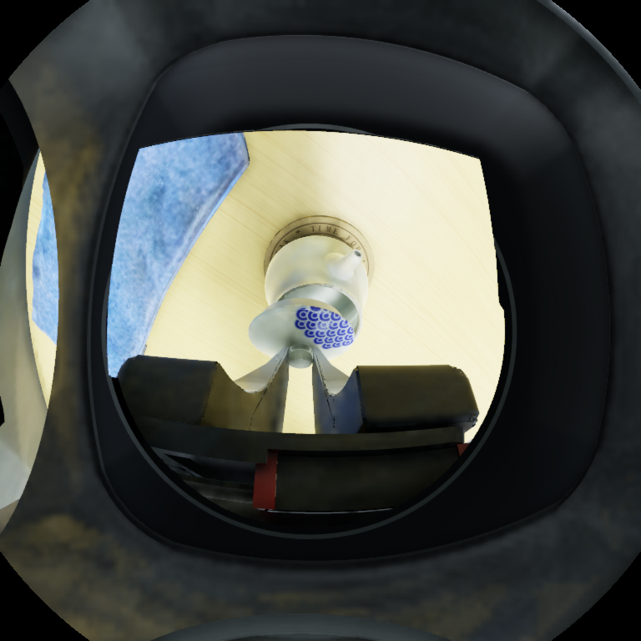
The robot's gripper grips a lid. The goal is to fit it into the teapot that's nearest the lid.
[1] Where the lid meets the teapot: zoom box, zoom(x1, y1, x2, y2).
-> zoom(170, 170, 370, 370)
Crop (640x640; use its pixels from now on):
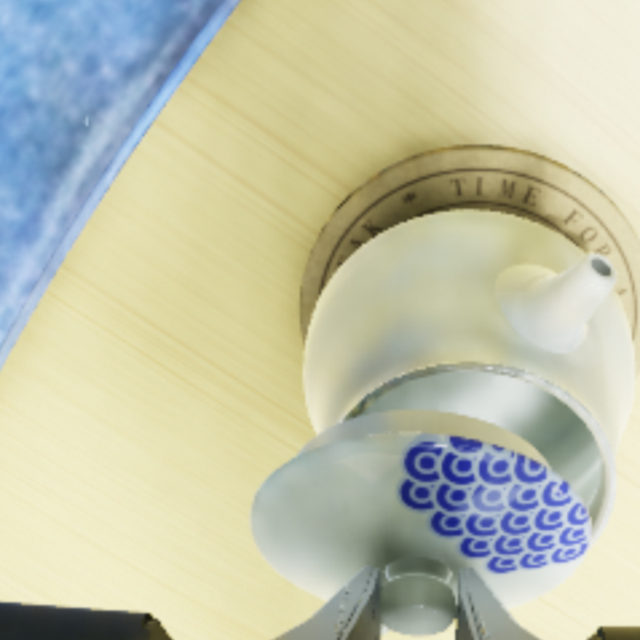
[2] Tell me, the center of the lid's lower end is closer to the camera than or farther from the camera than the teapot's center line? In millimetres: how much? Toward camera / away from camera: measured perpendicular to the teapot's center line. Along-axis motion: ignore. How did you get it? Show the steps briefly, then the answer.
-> Leading end at (422, 491), teapot at (469, 494)
Gap along the axis ≈ 11.8 mm
Pushed straight in, it lands at (424, 456)
Its miss has a component of 36.5 px closer to the camera
Scale that way ≈ 3.92 px/mm
Offset = 36.5 / 3.92 = 9.3 mm
Final answer: 9.3 mm closer
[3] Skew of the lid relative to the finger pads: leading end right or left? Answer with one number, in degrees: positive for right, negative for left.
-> 0
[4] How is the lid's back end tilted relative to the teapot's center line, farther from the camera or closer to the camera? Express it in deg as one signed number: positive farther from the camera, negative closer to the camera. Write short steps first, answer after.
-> Leading end at (422, 491)
20 mm back along its center line: (417, 583)
If it were straight, that would be at (417, 560)
The difference has a component of 26.3 px farther from the camera
At about 4.16 px/mm, that's 26.3 / 4.16 = 6.3 mm
Its back end leans asin(6.3 / 20) = 18° that way, so its leading end points closer to the camera
Final answer: +18
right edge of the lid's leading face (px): (555, 495)
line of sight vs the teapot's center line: 37°
